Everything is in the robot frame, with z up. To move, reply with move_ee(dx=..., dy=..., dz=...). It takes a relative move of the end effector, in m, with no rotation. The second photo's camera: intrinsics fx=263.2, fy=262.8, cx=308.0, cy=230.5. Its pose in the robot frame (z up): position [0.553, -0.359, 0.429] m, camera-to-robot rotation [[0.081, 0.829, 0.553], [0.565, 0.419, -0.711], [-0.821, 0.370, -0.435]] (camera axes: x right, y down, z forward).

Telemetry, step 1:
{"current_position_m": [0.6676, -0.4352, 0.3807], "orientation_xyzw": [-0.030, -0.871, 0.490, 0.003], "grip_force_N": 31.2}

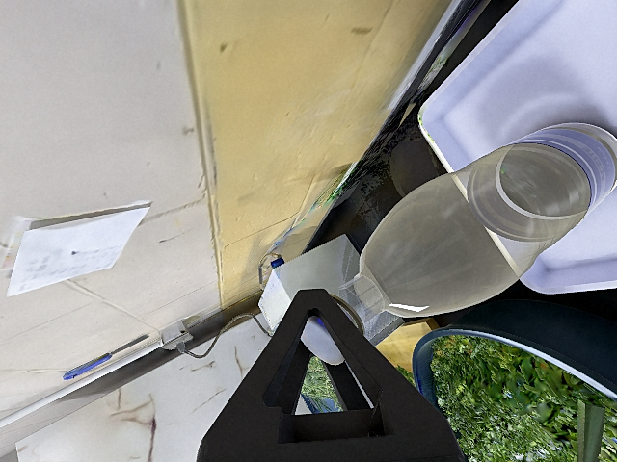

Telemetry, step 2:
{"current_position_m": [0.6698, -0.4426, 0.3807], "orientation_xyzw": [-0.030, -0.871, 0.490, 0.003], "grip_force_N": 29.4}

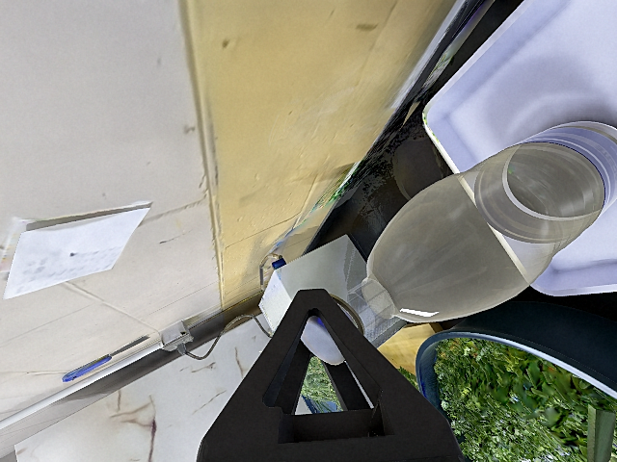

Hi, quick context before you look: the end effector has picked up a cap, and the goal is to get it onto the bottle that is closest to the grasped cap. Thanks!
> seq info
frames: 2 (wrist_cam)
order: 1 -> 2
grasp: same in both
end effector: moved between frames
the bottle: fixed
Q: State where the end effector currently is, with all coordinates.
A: [0.6698, -0.4426, 0.3807]

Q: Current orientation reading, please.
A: [-0.030, -0.871, 0.490, 0.003]

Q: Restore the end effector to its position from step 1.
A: move_ee(dx=-0.0022, dy=0.0074, dz=0.0000)
